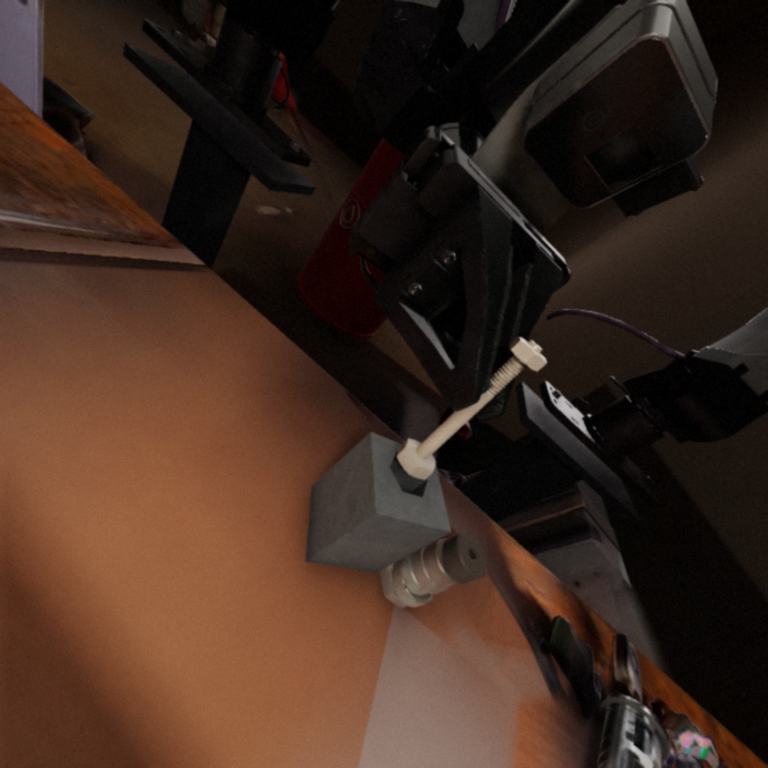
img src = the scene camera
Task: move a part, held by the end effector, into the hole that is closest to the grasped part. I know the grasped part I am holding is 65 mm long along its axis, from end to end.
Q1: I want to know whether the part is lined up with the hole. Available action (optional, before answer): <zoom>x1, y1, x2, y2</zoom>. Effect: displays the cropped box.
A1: <zoom>310, 340, 540, 570</zoom>
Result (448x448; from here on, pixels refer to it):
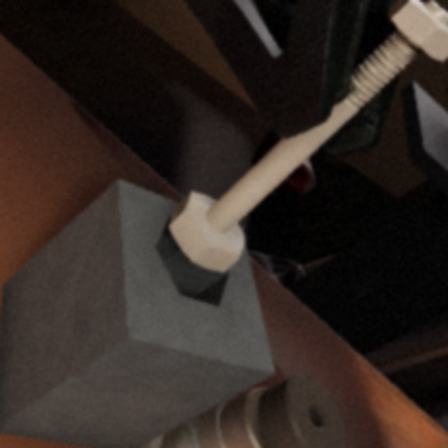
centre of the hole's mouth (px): (193, 260)
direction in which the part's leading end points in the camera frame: [-0.59, 0.69, 0.42]
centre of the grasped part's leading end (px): (197, 240)

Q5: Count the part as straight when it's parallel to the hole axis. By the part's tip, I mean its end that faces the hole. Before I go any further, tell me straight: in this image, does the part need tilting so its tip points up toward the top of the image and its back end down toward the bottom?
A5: Yes

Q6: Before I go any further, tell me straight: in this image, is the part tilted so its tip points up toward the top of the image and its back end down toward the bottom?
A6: No

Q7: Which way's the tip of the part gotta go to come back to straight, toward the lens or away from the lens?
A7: Away

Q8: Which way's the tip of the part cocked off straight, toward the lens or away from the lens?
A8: Toward
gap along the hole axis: 0.37 cm

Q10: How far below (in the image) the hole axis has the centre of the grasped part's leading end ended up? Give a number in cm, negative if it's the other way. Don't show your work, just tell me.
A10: -0.28

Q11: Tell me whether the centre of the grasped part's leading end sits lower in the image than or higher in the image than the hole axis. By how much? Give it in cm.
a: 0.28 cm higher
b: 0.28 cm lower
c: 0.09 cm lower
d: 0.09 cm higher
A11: a
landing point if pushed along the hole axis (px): (186, 248)
